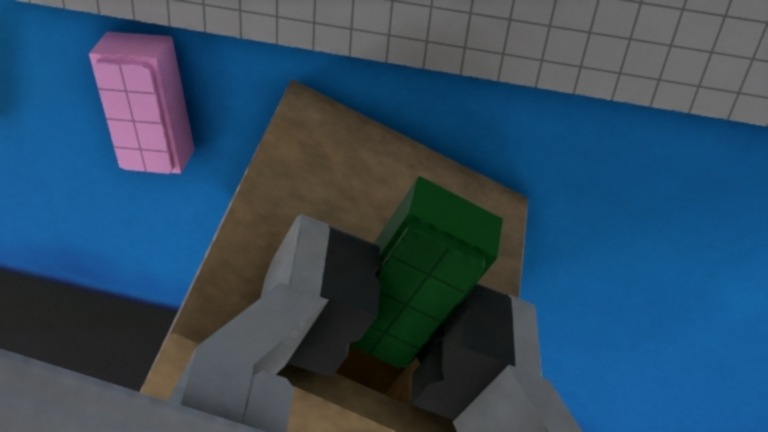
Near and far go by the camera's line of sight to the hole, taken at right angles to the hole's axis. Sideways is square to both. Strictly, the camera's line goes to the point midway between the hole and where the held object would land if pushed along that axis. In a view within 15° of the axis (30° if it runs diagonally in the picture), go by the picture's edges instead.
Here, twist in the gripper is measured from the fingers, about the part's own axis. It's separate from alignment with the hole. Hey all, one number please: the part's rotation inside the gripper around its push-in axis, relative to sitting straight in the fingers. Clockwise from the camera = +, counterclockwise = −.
8.2°
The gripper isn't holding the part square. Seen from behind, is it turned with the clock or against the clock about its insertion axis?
It's turned with the clock.
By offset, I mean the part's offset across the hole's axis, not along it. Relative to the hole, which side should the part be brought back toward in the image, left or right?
Right
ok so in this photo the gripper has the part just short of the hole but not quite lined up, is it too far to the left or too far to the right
too far to the left
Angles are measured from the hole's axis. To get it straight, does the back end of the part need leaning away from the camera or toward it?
Toward the camera
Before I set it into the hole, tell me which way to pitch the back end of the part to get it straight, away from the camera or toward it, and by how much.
Toward the camera by 1.6°
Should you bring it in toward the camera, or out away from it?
In toward the camera
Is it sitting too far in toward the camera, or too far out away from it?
Too far out away from it
